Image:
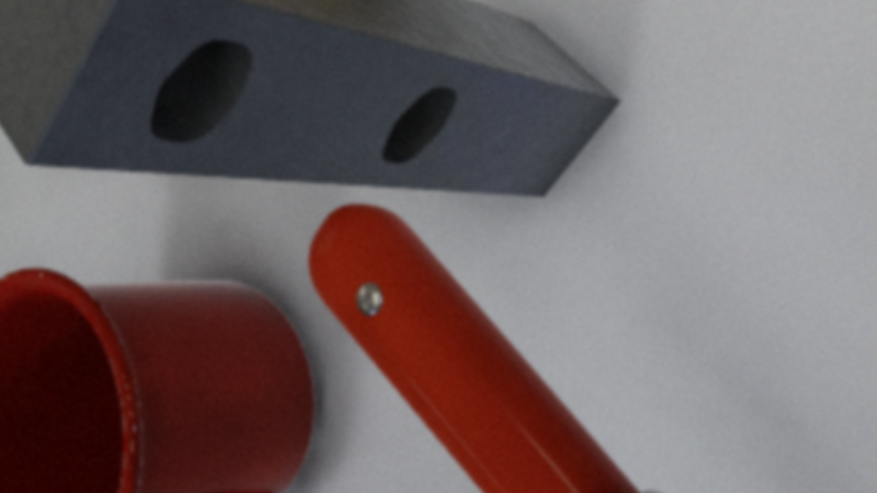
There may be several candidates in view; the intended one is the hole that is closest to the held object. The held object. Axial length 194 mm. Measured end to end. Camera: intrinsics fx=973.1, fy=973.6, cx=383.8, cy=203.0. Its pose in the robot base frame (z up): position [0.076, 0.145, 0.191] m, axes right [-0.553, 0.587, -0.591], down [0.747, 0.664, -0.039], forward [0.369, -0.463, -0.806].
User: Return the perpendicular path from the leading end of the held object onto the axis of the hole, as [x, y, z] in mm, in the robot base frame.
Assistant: [-3.7, 0.0, 12.2]
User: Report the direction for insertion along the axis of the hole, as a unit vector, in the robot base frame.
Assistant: [0.00, -1.00, 0.00]
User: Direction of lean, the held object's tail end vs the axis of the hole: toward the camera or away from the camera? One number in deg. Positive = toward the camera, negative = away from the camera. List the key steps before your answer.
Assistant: If it were straight, the held object would be seen about 61° from end-on
It's seen about 61° from end-on
Its tail end leans 61 - 61 = 0°
Answer: 0
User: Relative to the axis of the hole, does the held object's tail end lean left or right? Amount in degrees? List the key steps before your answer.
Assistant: Leading end at [329, 221]
30 mm back along its center line: [447, 357]
If it were straight, that would be at [445, 360]
The difference has a component of 3.4 px right
At about 6.9 px/mm, that's 3.4 / 6.9 = 0.5 mm
Its tail end leans asin(0.5 / 30) = 1° that way, so its leading end points left
Answer: right, 1 deg
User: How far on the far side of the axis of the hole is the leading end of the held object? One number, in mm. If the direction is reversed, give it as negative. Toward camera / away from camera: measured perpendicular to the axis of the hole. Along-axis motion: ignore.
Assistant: 12.4
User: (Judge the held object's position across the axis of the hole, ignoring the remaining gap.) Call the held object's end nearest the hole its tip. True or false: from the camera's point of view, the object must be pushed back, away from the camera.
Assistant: False
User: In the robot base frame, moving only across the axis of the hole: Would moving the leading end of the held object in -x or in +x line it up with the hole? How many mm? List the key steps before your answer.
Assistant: Move right ≈ -2.6 mm, along [-0.88, 0.00, -0.48]
Move away from the camera ≈ -12.4 mm, along [0.48, 0.00, -0.88]
x: -2.6 × -0.88 + -12.4 × 0.48 = -3.7 mm
Answer: -x, 3.7 mm
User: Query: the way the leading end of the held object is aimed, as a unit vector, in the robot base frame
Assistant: [0.02, -1.00, 0.00]
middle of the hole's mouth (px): [201, 92]
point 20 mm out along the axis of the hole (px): [267, 173]
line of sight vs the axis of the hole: 51 deg
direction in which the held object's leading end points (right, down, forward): [-0.60, -0.65, 0.47]
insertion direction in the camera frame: [-0.59, -0.66, 0.46]
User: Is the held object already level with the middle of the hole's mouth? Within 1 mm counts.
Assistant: no
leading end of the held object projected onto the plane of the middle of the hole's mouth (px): [243, 119]
